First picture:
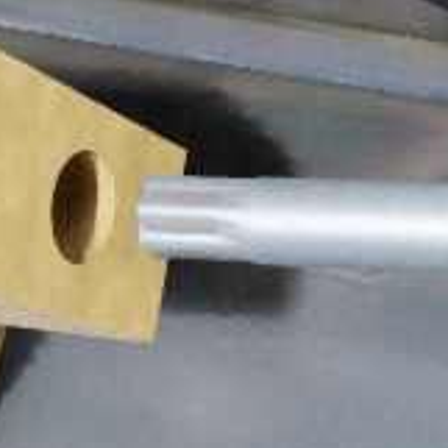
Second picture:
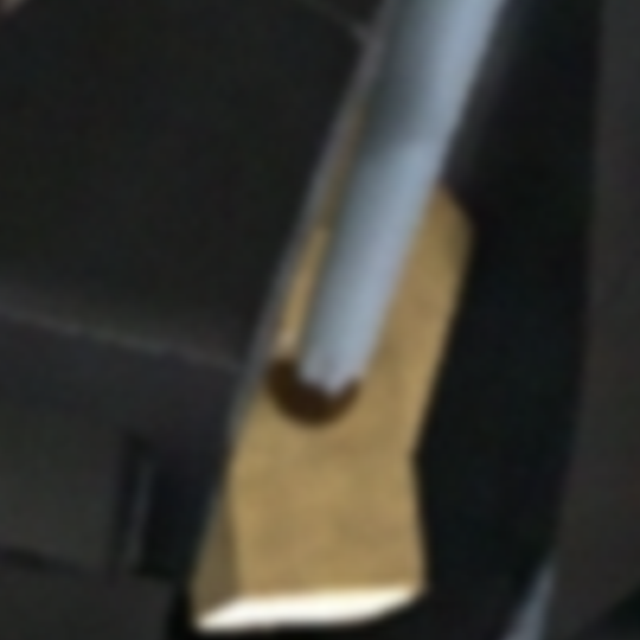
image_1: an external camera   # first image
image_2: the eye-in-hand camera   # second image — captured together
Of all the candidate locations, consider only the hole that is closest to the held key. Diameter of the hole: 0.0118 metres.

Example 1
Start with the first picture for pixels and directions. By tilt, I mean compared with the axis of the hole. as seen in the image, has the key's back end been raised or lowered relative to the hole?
it's been raised.

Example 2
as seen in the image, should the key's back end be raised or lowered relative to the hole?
it should be lowered.

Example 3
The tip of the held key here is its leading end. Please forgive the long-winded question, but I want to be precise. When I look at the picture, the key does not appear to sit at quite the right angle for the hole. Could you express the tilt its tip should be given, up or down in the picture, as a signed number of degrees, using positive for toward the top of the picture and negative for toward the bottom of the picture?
+2°

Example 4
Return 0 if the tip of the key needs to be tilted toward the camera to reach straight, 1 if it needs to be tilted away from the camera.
1

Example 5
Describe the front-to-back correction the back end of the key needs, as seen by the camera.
Leaning toward the camera

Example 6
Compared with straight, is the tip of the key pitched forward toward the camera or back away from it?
The tip is pitched forward toward the camera.
